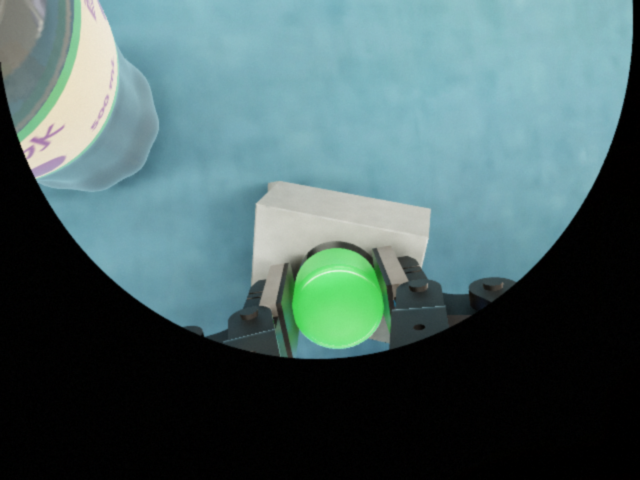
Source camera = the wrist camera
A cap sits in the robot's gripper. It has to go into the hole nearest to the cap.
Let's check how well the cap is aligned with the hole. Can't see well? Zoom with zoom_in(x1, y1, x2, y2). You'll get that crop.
zoom_in(240, 190, 410, 360)
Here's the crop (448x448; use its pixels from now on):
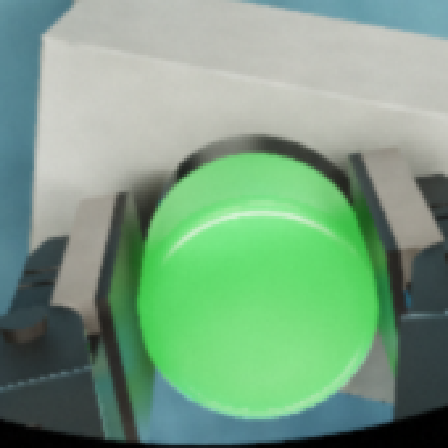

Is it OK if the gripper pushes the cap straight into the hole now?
No. Tilt the cap's tail end 9.6 deg left and 11.3 deg away from the camera, pivoting on its leading end. Then push it straight in.

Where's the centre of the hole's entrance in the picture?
(263, 236)

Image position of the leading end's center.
(254, 257)

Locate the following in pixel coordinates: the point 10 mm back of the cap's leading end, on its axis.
(256, 286)

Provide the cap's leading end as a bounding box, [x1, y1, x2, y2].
[145, 153, 364, 357]

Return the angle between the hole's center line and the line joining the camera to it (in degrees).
30.4

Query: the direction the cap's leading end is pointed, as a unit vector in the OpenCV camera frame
[0.01, -0.28, 0.96]

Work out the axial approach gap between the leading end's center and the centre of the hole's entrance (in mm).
6.7

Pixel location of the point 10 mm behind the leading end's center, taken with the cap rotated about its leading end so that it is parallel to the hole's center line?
(239, 294)

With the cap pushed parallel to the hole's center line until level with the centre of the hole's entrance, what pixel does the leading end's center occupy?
(263, 235)
